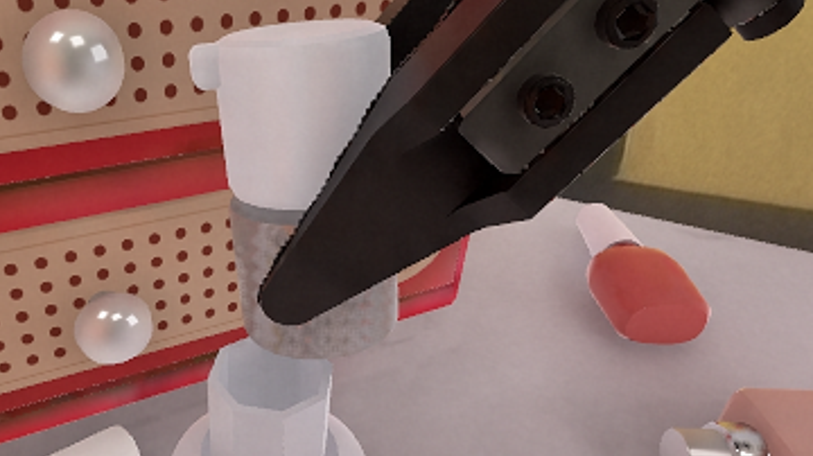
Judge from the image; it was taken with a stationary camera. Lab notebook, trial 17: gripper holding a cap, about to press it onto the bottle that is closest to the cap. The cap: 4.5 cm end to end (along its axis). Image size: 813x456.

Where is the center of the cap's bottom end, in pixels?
(320, 320)
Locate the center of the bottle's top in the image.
(271, 372)
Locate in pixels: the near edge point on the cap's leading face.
(319, 363)
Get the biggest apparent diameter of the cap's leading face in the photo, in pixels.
154
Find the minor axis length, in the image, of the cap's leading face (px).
77
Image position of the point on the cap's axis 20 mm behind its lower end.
(311, 205)
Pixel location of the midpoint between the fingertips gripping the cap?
(269, 280)
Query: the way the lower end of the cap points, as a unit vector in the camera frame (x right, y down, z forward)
[0.10, 0.89, 0.44]
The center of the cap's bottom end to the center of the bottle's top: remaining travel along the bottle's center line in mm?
5.2 mm
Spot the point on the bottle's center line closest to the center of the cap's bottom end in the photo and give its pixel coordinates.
(271, 347)
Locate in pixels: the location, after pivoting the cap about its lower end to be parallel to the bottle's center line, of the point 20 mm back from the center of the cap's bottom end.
(328, 212)
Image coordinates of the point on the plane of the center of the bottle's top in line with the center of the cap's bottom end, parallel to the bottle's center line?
(318, 344)
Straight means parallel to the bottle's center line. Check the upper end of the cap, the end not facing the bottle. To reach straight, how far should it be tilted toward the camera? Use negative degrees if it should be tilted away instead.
8°
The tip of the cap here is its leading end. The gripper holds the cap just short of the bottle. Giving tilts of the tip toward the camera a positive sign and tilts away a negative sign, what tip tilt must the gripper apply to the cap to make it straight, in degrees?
-8°
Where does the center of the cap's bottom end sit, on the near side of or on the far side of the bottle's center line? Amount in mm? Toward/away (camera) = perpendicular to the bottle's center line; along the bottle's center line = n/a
7.3 mm to the far side
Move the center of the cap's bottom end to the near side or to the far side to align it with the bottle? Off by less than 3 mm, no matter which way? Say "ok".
Near side
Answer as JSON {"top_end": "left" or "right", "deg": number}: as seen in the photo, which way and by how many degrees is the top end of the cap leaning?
{"top_end": "left", "deg": 7}
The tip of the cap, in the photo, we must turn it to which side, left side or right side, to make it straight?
left
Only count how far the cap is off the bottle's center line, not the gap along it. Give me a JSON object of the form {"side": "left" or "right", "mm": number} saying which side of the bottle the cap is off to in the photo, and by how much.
{"side": "right", "mm": 7.5}
